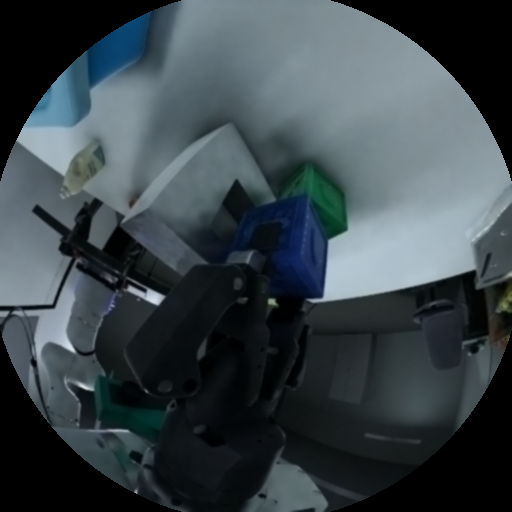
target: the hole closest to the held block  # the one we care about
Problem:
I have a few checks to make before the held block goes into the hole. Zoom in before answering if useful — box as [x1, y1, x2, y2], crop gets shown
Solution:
[150, 160, 400, 410]
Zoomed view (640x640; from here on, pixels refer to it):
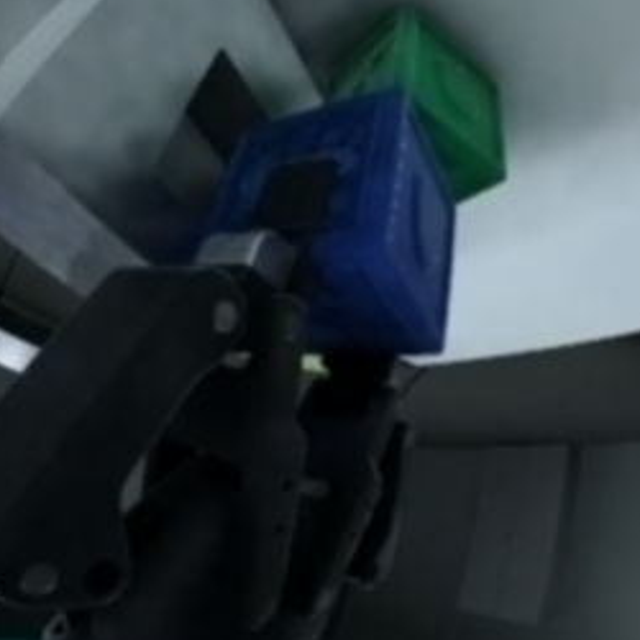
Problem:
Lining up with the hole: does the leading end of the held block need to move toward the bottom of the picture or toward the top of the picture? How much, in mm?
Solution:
up, 27.4 mm
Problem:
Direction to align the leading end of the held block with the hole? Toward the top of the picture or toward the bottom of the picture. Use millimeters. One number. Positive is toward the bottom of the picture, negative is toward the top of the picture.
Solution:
-27.4
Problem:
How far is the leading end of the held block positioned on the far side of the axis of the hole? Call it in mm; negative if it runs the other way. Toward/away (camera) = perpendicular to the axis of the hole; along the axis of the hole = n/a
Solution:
1.4
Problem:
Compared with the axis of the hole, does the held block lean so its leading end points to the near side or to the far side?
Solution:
far side
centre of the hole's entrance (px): [237, 161]
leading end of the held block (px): [265, 245]
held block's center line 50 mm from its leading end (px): [417, 228]
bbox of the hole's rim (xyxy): [151, 45, 293, 278]
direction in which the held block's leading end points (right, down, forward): [-0.81, 0.09, 0.58]
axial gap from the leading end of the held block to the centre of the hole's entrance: 7.0 mm
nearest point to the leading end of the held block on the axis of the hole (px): [255, 158]
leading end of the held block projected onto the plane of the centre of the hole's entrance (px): [247, 245]
